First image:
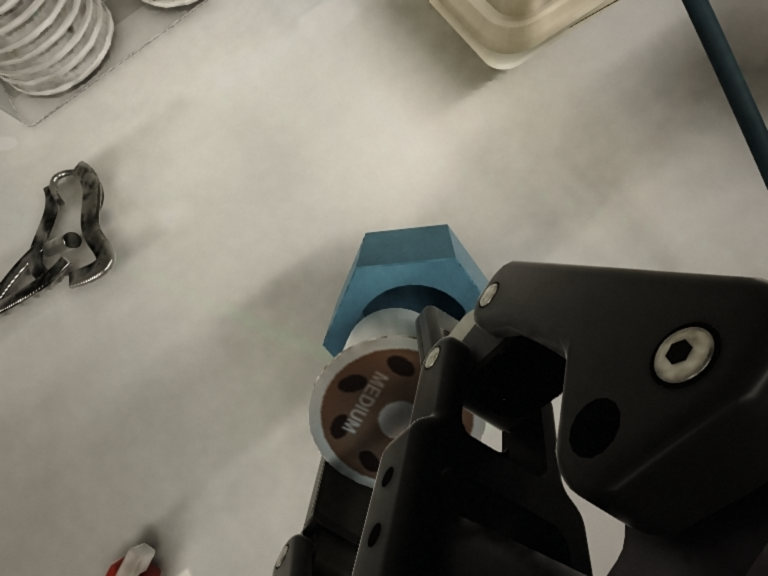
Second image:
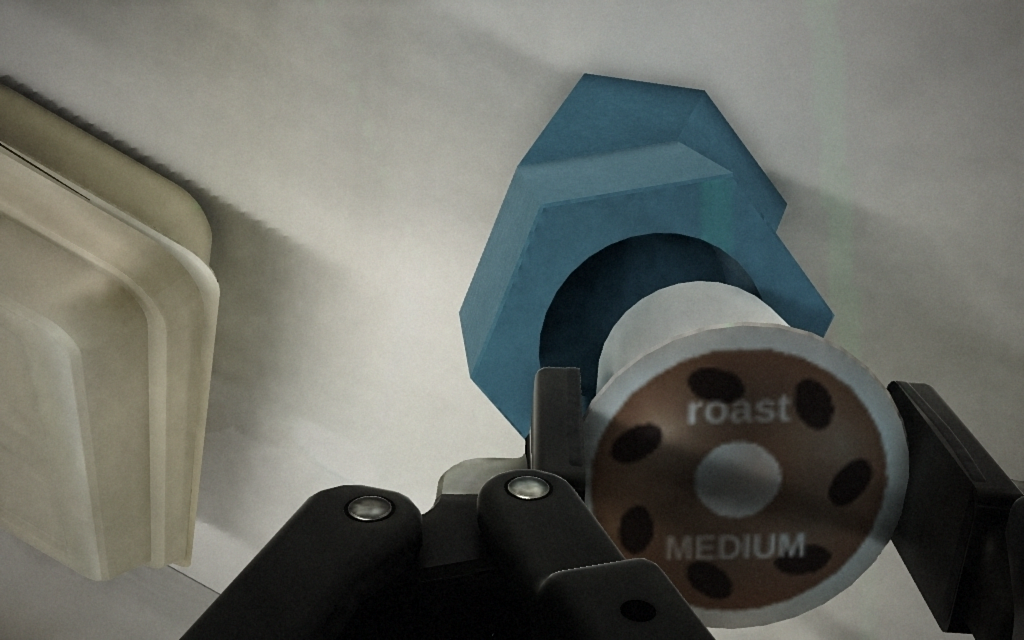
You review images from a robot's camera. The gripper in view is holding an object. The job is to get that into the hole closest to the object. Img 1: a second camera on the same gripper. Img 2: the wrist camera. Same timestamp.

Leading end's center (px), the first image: (395, 352)
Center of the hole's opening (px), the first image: (413, 338)
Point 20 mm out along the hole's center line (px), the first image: (414, 368)
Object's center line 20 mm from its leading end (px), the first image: (396, 377)
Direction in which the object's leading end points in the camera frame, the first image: [0.01, -0.30, 0.95]
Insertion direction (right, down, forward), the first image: [0.05, -0.41, 0.91]
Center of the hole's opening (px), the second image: (654, 347)
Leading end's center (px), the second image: (695, 372)
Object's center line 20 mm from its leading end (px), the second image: (711, 416)
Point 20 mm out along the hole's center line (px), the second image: (681, 386)
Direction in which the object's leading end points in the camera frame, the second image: [0.02, -0.34, 0.94]
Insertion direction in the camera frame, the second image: [-0.10, -0.31, 0.95]
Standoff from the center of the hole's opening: 3.8 mm
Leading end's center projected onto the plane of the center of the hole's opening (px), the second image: (689, 364)
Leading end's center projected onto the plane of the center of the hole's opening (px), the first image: (395, 347)

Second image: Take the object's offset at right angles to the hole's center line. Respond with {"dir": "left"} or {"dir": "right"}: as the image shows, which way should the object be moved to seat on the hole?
{"dir": "left"}

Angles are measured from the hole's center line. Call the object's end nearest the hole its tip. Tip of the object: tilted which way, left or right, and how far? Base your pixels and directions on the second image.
7° to the right

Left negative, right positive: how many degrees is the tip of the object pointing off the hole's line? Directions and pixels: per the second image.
7°

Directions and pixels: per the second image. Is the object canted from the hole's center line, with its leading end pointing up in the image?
Yes

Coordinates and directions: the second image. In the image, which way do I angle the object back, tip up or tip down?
Tip down

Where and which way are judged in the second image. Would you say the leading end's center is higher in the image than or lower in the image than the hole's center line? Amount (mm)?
3.8 mm lower

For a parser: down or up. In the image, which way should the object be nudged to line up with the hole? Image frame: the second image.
up
